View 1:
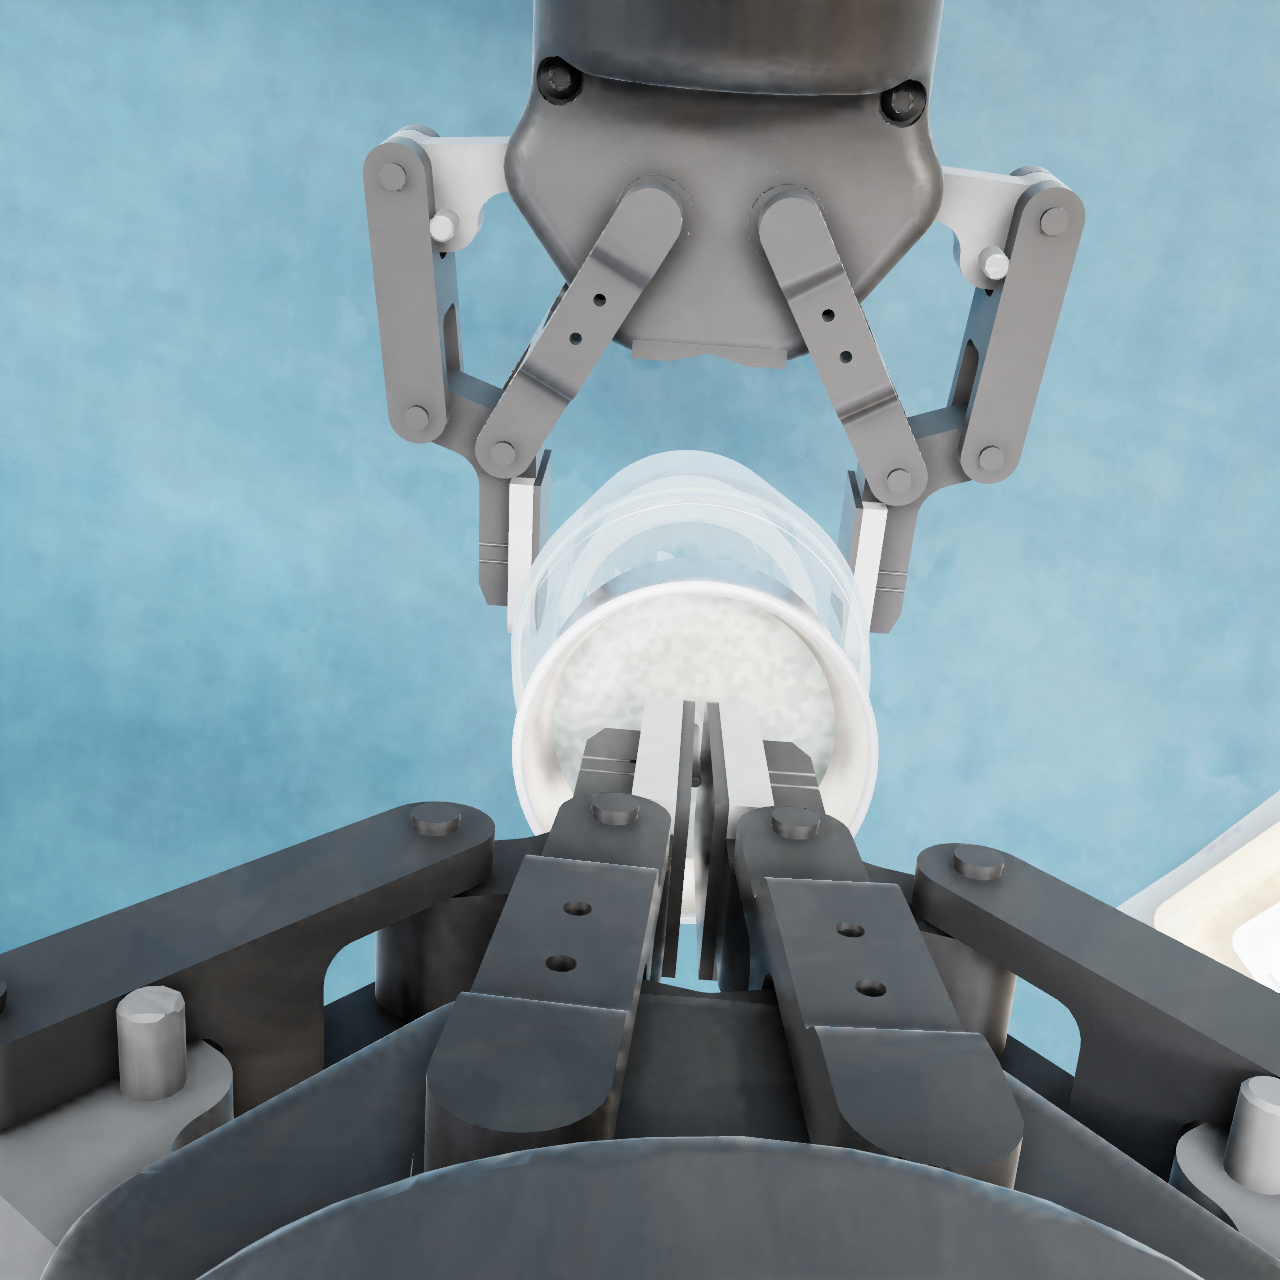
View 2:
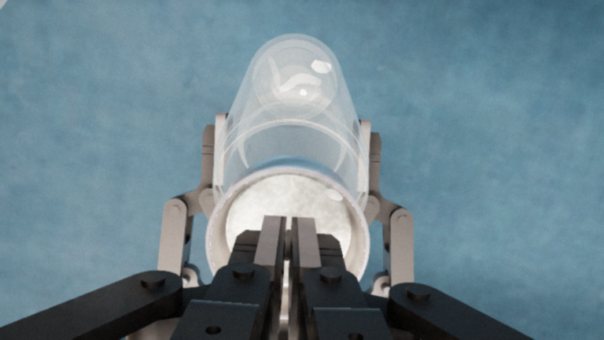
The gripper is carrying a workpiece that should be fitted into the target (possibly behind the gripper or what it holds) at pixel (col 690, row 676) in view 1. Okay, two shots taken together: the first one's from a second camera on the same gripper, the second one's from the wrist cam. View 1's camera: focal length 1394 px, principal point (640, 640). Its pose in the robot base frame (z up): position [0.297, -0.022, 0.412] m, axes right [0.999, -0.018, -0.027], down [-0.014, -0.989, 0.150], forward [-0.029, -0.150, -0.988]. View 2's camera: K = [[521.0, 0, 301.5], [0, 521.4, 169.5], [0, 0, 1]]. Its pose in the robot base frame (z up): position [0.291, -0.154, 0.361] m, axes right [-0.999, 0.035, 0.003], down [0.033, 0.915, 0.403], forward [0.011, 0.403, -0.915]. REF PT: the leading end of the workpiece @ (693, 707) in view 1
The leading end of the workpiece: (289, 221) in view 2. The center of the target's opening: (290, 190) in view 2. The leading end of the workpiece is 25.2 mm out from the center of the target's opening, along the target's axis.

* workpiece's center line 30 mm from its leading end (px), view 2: (287, 258)
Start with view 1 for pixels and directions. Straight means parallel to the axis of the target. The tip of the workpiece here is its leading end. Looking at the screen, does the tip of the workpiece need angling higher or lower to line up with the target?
Lower
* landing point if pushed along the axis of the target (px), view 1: (691, 678)
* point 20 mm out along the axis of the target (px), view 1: (691, 699)
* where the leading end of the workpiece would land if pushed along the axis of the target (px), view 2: (290, 189)
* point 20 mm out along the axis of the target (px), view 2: (289, 214)
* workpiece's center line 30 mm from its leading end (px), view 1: (695, 782)
